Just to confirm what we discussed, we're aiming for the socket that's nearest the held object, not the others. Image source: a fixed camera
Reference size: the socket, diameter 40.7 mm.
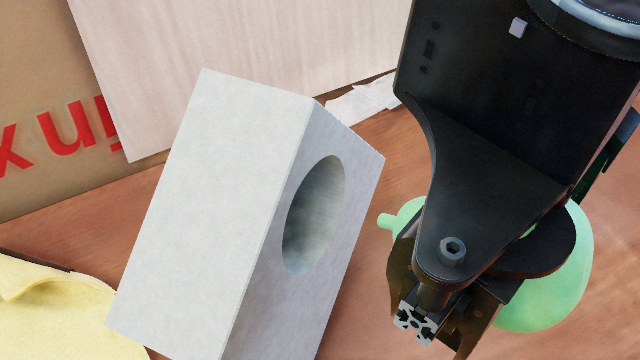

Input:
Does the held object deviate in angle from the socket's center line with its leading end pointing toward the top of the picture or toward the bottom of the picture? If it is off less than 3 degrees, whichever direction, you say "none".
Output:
down
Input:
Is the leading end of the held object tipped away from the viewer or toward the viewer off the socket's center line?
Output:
away
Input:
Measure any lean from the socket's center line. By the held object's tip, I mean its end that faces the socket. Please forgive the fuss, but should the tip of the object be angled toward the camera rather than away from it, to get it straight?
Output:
Yes
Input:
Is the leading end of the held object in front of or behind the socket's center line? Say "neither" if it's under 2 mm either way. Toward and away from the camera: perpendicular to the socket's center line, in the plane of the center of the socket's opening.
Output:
in front
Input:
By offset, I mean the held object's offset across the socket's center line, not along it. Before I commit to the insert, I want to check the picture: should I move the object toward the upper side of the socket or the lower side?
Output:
Move it toward the lower side in the picture.
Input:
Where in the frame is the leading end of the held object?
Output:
[379, 219]
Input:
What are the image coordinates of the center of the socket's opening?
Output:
[315, 216]
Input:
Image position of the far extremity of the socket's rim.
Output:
[337, 223]
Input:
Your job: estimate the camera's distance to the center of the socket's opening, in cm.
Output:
23.4 cm
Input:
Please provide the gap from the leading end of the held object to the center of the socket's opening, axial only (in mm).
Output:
22.8 mm
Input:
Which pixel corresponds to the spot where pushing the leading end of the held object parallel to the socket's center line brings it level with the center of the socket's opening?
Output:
[313, 196]
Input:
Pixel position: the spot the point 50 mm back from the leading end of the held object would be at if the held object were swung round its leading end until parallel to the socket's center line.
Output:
[545, 275]
